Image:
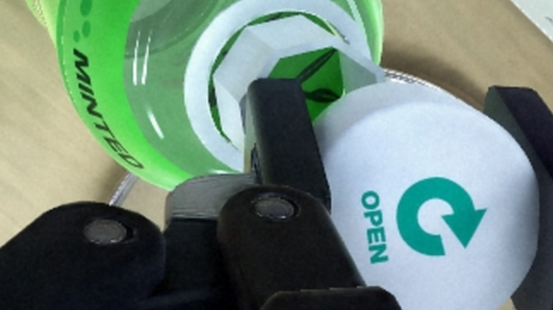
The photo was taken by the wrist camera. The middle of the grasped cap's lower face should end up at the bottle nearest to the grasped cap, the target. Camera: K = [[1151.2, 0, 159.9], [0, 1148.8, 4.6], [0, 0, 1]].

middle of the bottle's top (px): [317, 116]
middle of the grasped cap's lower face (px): [394, 185]
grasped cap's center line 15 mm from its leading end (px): [417, 207]
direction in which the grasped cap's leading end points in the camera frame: [0.01, -0.03, 1.00]
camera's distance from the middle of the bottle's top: 17.6 cm
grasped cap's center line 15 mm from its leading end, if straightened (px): [439, 224]
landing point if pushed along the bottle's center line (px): [360, 156]
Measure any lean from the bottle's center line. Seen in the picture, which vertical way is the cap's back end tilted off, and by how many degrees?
Up, 8.8°
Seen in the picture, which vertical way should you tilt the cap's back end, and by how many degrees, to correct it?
Down, 8.8°
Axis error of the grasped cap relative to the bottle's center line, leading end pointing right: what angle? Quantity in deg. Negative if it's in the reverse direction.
11.2
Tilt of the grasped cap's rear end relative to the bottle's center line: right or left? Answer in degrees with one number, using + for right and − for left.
-11.2
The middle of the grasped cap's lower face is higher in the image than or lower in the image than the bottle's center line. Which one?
lower
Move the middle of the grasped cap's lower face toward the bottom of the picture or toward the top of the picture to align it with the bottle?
up
